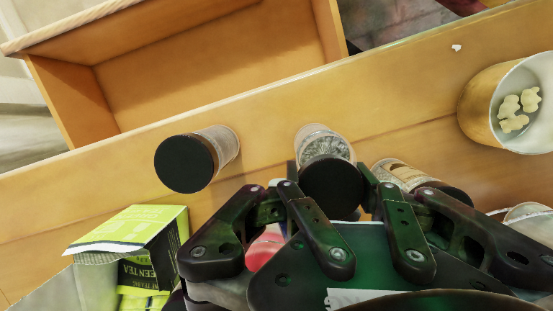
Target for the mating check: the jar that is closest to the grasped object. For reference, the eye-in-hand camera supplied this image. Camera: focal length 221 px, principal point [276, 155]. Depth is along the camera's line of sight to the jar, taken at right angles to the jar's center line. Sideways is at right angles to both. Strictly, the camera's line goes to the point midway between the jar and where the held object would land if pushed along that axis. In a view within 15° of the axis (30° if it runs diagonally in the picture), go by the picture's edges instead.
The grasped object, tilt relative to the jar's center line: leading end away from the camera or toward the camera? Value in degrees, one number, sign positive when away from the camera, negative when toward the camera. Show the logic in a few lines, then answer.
If it were straight, the grasped object would be seen about 22° from end-on
It's seen about 23° from end-on
Its back end leans 23 - 22 = 1° away from the camera, so its leading end points toward the camera
Answer: -1

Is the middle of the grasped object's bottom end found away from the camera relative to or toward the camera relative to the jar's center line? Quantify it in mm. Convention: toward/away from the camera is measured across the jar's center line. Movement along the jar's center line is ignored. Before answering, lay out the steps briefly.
Leading end at [326, 184], jar at [324, 159]
Gap along the axis ≈ 16.3 mm
Pushed straight on, it lands at [322, 177]
Its miss has a component of 15.0 px away from the camera
Scale that way ≈ 1.24 px/mm
Offset = 15.0 / 1.24 = 12.1 mm
Answer: Away, 12.1 mm
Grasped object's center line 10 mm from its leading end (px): [329, 189]
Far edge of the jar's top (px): [338, 182]
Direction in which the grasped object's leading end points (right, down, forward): [0.04, -0.23, 0.97]
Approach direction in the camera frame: [0.05, -0.22, 0.97]
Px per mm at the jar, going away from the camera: 1.3
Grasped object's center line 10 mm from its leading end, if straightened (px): [329, 189]
